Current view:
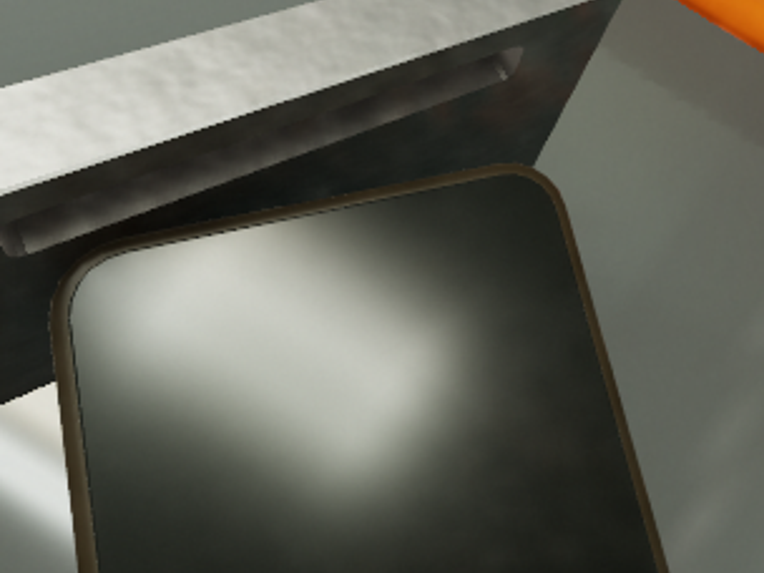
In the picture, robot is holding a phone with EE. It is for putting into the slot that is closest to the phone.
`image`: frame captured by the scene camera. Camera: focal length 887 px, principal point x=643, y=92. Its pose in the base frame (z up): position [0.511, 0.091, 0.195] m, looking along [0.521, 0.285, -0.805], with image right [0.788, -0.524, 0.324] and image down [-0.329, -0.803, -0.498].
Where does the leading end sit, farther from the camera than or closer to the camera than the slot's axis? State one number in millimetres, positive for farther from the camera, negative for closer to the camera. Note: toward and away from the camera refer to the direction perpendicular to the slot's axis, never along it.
+11.5
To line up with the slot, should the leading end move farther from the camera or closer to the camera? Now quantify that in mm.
Closer, 11.5 mm
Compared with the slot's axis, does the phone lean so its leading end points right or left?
Right
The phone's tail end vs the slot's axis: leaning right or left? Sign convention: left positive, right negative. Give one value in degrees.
+13.8
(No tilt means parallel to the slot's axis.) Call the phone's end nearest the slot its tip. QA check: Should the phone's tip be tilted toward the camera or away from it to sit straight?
The tip should be tilted 6.0° away from the camera.
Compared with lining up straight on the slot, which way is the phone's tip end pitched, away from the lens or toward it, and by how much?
Toward the lens, 6.0°
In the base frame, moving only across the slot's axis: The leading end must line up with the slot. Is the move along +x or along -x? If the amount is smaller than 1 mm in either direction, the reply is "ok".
-x
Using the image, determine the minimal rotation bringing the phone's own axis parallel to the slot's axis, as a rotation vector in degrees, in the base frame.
[-9, 0, 12]
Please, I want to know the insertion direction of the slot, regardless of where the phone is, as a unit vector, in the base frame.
[0.00, 1.00, 0.00]
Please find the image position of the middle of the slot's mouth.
x=299, y=138
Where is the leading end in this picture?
x=326, y=201
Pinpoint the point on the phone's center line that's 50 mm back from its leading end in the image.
x=392, y=524
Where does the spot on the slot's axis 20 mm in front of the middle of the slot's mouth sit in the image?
x=355, y=250
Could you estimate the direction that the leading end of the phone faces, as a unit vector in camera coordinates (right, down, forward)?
[-0.29, -0.92, 0.27]
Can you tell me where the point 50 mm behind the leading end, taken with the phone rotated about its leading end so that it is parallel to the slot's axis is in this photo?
x=470, y=487
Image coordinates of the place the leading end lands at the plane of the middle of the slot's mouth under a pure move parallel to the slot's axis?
x=309, y=166
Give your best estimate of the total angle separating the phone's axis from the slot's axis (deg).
15.0°
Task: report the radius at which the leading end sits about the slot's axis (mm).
11.5 mm
